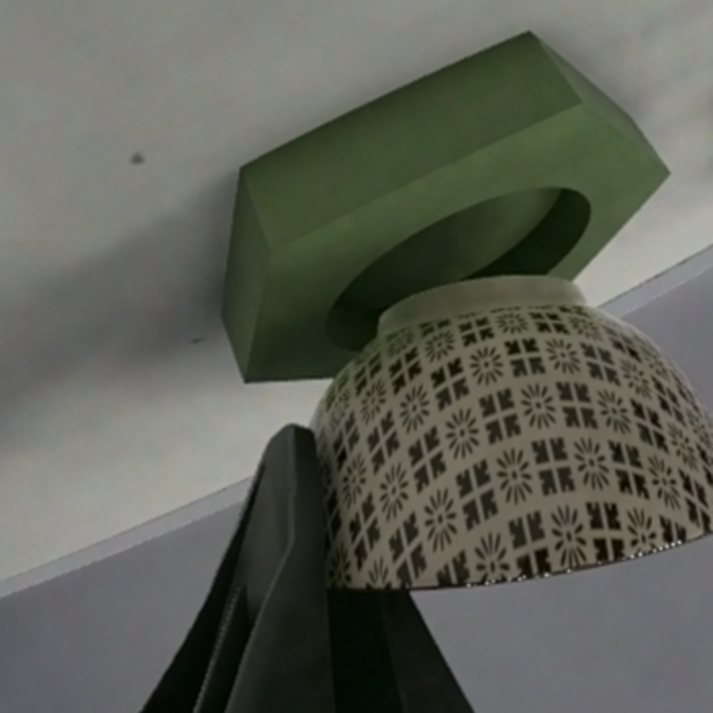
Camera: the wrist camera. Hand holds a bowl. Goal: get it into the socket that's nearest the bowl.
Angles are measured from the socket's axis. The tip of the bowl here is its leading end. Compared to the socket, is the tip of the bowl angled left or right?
Right.
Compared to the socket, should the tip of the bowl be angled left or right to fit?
Left.
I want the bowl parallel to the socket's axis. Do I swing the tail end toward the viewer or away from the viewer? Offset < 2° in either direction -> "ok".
ok
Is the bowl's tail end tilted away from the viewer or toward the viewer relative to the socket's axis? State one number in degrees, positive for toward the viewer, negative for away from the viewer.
-1
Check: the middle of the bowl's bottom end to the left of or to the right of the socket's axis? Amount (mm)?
right, 1 mm
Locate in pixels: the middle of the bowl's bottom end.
[481, 309]
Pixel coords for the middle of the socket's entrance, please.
[463, 279]
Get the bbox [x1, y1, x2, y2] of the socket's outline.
[324, 187, 590, 352]
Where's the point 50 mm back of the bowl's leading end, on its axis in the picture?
[509, 502]
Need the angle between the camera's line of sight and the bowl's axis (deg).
75°
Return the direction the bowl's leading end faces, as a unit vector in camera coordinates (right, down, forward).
[-0.12, -0.94, 0.33]
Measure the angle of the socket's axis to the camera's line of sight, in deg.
70°
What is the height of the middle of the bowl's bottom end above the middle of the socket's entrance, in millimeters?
10 mm
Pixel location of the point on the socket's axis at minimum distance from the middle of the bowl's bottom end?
[479, 310]
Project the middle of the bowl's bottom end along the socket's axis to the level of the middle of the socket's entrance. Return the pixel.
[465, 278]
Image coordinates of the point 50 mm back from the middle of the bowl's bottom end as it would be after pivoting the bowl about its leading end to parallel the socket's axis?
[571, 483]
